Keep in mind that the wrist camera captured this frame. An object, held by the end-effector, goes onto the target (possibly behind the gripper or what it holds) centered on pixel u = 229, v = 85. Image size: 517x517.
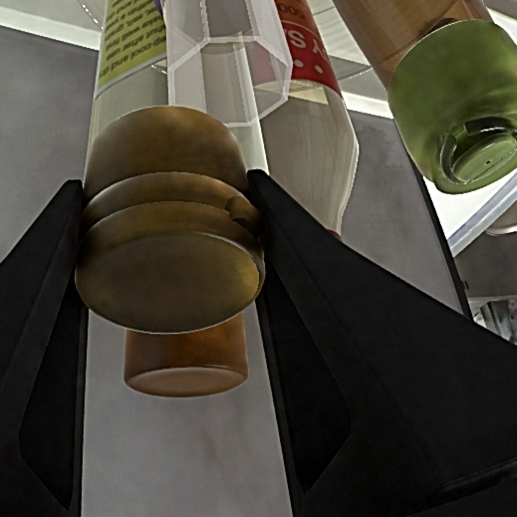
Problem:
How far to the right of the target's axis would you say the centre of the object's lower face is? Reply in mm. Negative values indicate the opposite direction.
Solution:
-15.3
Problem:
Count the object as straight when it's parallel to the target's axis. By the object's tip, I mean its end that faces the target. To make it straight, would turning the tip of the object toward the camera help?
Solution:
Yes
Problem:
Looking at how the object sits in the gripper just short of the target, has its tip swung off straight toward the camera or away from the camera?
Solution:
Its tip has swung 9° away from the camera.
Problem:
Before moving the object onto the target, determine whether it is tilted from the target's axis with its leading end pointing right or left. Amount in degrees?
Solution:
2 deg left
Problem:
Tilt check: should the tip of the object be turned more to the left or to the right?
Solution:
right
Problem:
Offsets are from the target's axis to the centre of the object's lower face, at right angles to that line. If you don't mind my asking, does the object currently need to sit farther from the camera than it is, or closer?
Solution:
closer
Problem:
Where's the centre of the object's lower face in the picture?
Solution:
(165, 166)
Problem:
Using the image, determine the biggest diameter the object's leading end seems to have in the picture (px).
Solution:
155
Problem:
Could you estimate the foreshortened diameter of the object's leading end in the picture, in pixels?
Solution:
115
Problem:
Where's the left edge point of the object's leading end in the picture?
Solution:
(88, 171)
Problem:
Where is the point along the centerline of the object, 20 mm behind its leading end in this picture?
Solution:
(168, 234)
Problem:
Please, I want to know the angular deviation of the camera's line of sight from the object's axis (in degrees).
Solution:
42
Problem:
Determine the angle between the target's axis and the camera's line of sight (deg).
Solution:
43
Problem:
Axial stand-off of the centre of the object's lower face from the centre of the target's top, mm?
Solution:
10.3 mm
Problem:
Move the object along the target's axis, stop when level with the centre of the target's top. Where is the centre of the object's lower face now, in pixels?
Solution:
(164, 131)
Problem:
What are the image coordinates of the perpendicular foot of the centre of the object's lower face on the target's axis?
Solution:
(234, 120)
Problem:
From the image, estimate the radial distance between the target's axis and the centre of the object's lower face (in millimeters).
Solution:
20.1
